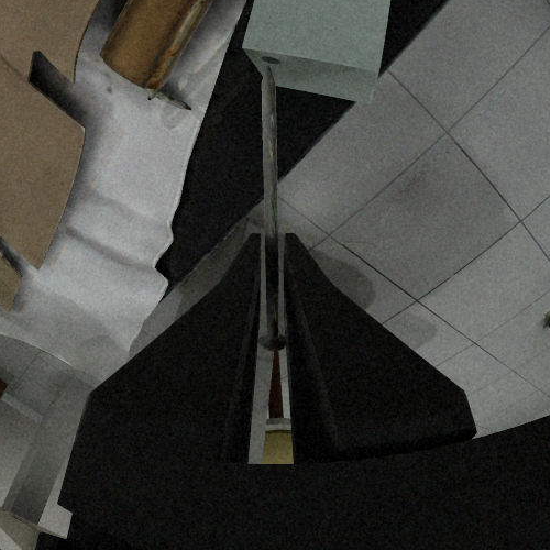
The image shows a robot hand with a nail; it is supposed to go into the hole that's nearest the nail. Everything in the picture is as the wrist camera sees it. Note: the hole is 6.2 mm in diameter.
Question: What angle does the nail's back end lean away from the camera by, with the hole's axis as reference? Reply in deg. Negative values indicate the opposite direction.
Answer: +7
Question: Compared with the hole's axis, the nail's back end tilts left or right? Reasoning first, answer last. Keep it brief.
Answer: Leading end at (268, 65)
50 mm back along its center line: (271, 237)
If it were straight, that would be at (226, 237)
The difference has a component of 44.6 px right
At about 3.47 px/mm, that's 44.6 / 3.47 = 12.9 mm
Its back end leans asin(12.9 / 50) = 15° that way, so its leading end points left
=> right
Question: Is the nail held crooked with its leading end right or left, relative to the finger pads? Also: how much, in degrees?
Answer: left, 2°
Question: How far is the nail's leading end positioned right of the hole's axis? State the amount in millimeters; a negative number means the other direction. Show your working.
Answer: Leading end at (268, 65), hole at (271, 60)
Gap along the axis ≈ 2.4 mm
Pushed straight in, it lands at (270, 58)
Its miss has a component of 1.7 px left
Scale that way ≈ 3.45 px/mm
Offset = 1.7 / 3.45 = 0.5 mm
=> -0.5
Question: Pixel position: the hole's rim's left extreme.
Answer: (260, 57)
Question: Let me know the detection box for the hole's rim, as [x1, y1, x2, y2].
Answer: [260, 56, 281, 64]
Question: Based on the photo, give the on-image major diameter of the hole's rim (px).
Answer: 21 px
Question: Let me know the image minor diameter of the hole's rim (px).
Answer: 6 px
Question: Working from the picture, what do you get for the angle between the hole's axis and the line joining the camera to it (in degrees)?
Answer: 74°
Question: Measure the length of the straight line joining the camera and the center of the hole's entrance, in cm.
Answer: 11.4 cm
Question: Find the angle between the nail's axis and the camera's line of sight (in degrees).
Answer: 82°
